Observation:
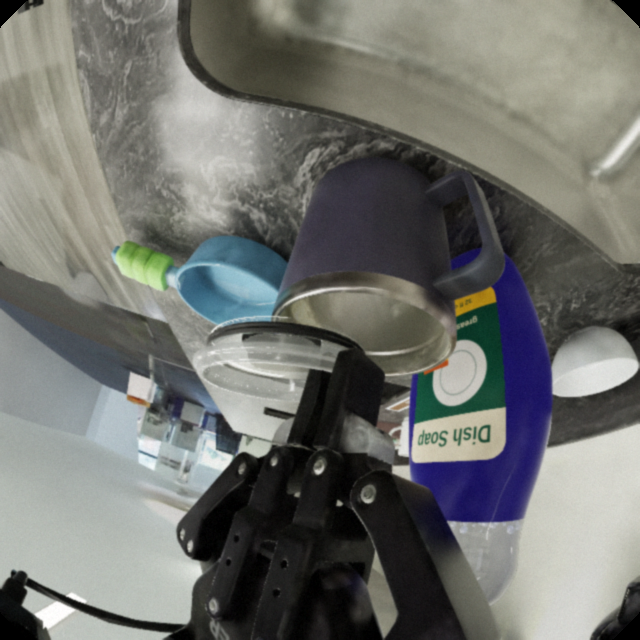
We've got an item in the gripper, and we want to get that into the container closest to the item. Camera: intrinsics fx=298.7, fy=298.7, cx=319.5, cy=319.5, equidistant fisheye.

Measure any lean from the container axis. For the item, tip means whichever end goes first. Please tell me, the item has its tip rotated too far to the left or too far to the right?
Too far to the left.
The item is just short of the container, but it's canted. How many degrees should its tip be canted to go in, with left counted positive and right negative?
-8°
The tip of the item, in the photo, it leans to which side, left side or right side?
left
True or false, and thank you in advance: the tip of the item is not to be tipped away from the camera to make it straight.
False
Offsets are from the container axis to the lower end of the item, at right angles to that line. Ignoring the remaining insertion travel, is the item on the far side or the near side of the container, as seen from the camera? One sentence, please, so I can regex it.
It is on the far side.
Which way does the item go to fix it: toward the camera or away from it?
Toward the camera, 10.3 mm.
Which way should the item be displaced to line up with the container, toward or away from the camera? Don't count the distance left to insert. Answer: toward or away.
toward
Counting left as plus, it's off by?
36.0 mm
